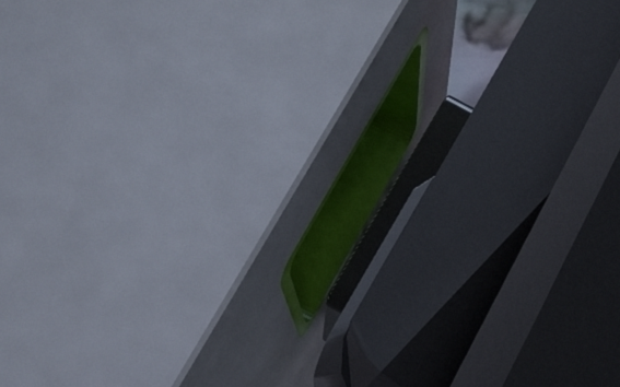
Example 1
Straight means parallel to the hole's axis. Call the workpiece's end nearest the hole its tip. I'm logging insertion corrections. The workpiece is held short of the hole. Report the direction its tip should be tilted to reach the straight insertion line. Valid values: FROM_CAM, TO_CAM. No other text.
FROM_CAM
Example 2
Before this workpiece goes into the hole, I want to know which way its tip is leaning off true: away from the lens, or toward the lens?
Toward the lens
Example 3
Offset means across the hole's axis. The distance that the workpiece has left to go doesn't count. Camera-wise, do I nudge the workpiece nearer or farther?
nearer
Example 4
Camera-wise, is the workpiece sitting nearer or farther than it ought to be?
farther
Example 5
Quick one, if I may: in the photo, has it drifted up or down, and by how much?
Down, 3.3 mm
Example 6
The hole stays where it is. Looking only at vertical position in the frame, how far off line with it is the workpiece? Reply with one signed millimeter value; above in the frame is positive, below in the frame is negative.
-3.3 mm
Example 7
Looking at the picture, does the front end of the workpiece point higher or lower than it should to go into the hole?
higher
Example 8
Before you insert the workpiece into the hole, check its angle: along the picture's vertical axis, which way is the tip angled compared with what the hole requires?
Up
